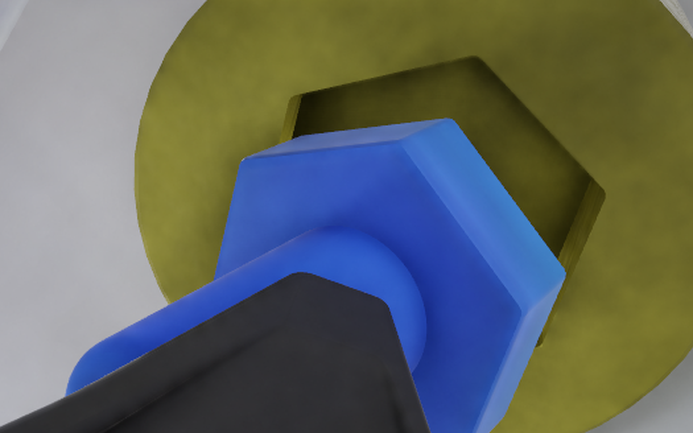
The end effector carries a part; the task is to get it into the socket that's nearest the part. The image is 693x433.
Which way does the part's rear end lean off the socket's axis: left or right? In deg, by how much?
left, 23°
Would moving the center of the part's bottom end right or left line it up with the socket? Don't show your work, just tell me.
right
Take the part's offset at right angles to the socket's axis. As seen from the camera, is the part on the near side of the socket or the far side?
far
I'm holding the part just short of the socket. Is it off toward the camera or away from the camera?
It's off away from the camera.
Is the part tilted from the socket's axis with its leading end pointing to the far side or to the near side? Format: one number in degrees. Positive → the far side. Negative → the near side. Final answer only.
+3
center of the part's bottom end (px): [400, 274]
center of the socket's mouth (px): [420, 226]
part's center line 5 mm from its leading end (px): [382, 286]
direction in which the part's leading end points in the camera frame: [0.55, -0.31, 0.77]
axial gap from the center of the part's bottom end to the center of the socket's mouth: 12.0 mm
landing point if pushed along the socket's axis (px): [409, 236]
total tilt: 23°
